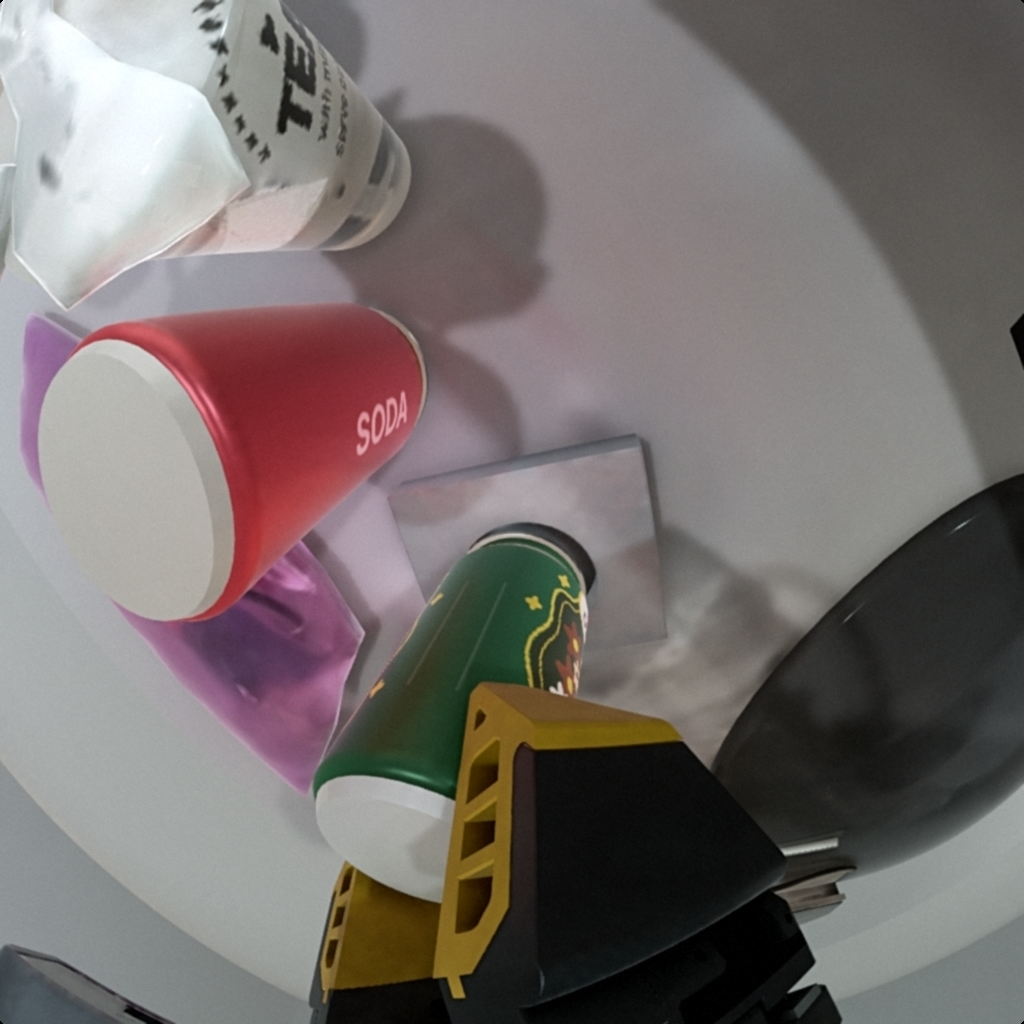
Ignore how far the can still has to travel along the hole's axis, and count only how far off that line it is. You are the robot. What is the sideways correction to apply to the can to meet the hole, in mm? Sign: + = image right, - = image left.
+3 mm
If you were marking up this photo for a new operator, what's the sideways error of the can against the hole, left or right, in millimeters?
Left, 3 mm
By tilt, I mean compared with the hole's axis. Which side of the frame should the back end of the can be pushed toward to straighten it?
Right
